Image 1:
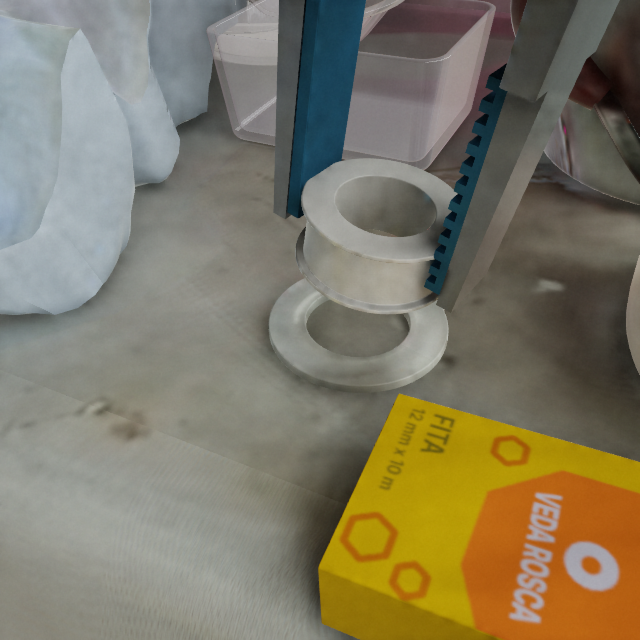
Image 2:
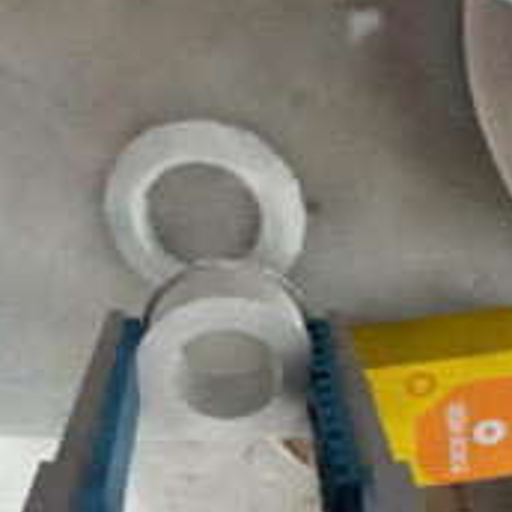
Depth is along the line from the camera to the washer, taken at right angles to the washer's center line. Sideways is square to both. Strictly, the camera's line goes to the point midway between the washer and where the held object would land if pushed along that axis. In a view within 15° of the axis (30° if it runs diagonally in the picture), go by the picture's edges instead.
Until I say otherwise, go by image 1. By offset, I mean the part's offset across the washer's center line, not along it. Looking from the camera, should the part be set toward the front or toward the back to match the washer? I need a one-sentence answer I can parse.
It should be set toward the back.
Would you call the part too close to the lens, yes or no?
Yes
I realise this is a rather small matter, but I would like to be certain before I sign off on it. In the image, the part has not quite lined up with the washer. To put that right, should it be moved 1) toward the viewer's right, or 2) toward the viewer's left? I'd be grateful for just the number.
2
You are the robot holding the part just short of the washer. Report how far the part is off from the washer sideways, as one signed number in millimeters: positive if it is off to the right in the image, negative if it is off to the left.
+4 mm
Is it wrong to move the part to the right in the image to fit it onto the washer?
Yes
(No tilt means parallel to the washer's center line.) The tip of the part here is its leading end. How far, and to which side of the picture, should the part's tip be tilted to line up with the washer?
9° to the right
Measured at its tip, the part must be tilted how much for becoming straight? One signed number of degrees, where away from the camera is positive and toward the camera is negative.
-5°
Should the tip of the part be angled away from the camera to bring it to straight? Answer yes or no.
no
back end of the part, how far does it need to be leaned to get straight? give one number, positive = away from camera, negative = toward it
+5°
